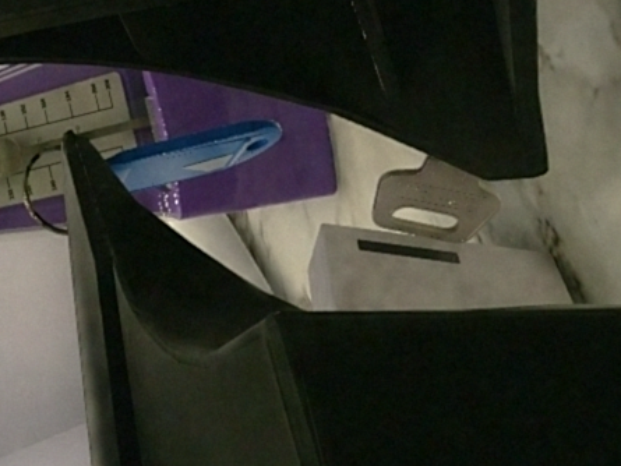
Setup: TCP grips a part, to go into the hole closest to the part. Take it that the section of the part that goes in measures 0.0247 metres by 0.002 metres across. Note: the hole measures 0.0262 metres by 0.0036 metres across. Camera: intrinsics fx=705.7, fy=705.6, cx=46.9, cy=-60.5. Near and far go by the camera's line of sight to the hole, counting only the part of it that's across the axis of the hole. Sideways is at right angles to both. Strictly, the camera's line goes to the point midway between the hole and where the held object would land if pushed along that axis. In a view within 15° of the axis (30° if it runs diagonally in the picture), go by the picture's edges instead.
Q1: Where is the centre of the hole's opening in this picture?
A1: [407, 251]
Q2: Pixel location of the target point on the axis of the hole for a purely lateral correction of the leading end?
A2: [432, 193]
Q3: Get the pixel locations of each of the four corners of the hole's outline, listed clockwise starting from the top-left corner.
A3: [356, 238], [457, 252], [461, 264], [358, 250]
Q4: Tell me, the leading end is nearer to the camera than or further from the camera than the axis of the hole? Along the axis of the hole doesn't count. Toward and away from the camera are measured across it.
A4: nearer
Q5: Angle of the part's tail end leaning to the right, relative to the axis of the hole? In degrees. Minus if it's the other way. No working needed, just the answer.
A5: 3.9
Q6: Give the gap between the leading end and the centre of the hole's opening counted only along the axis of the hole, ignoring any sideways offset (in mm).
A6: 25 mm
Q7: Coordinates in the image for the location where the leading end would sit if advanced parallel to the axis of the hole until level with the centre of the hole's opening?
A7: [392, 290]
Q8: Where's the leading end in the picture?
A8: [416, 232]
